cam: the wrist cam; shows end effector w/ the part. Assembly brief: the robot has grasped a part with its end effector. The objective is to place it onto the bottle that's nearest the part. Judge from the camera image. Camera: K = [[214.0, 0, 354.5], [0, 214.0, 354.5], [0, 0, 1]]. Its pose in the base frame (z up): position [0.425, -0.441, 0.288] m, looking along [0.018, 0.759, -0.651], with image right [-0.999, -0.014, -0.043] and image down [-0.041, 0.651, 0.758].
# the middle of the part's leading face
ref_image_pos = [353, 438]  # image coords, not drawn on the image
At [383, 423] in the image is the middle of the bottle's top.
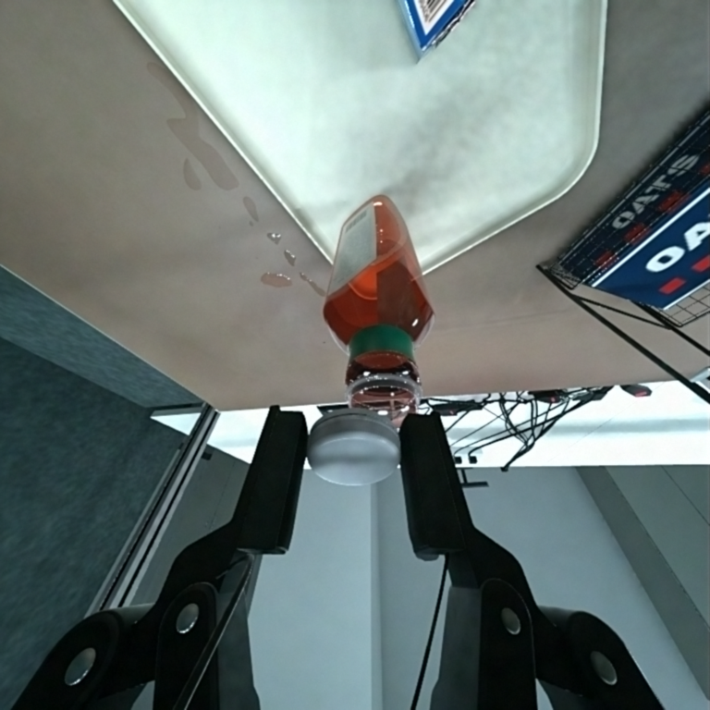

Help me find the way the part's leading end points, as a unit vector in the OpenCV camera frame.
[0.00, -0.56, 0.83]
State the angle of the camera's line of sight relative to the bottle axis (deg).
67
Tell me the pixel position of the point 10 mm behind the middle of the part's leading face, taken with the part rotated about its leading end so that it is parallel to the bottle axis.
[352, 462]
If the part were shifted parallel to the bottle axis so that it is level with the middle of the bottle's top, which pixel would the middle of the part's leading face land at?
[354, 418]
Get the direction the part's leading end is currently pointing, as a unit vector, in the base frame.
[0.04, 0.27, -0.96]
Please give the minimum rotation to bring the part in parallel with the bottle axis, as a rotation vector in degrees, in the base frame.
[-16, 2, 0]
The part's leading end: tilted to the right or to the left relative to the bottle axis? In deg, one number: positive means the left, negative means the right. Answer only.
3
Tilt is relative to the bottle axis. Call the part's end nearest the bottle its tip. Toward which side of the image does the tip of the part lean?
Left
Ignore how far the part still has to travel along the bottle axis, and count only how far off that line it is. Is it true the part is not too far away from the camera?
Yes
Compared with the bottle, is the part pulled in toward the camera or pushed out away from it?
Pulled in
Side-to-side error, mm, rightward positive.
-14 mm
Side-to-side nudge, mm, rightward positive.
14 mm
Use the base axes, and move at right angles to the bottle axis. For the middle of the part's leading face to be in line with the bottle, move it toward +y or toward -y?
+y
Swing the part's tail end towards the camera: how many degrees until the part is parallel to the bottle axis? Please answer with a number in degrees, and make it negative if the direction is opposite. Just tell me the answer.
-15
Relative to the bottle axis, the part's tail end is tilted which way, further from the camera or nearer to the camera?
nearer
